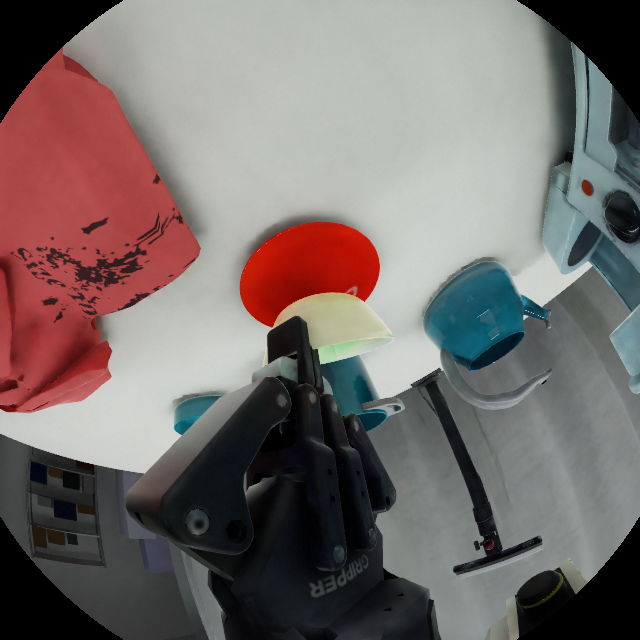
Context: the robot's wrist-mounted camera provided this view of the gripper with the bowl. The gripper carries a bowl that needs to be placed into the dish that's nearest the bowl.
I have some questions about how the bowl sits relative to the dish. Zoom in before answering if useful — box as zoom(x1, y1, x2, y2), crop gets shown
zoom(190, 170, 390, 370)
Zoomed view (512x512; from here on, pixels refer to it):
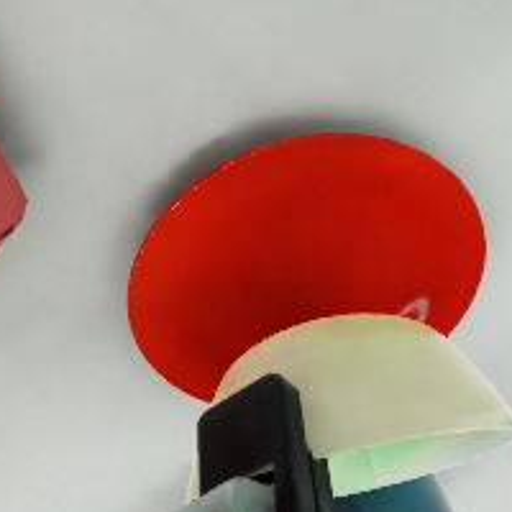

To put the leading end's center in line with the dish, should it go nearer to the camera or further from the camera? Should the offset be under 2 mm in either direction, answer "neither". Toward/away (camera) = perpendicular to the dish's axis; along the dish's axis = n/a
neither

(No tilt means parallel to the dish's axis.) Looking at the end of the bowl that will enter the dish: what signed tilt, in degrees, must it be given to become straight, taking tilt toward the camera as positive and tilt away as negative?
-22°

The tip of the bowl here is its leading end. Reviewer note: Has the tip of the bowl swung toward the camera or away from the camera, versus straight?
The tip has swung 22° toward the camera.

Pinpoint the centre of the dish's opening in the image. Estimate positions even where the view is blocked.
(309, 297)

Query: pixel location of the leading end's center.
(325, 338)

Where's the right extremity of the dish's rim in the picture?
(459, 246)

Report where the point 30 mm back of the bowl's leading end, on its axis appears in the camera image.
(350, 453)

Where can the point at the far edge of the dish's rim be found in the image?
(341, 387)

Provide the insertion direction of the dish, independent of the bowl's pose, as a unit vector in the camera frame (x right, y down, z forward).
[-0.26, -0.76, 0.60]

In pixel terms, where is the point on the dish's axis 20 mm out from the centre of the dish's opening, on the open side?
(328, 351)

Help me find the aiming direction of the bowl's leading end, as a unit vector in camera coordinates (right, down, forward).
[-0.21, -0.94, 0.26]

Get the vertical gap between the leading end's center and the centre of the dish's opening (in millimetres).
15.8 mm

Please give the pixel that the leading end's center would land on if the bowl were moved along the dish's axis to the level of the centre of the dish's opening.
(310, 295)

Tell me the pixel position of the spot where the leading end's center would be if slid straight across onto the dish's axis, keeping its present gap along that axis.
(324, 339)

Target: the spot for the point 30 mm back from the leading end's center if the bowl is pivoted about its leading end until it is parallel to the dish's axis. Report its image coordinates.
(358, 433)

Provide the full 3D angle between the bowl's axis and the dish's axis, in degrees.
22°
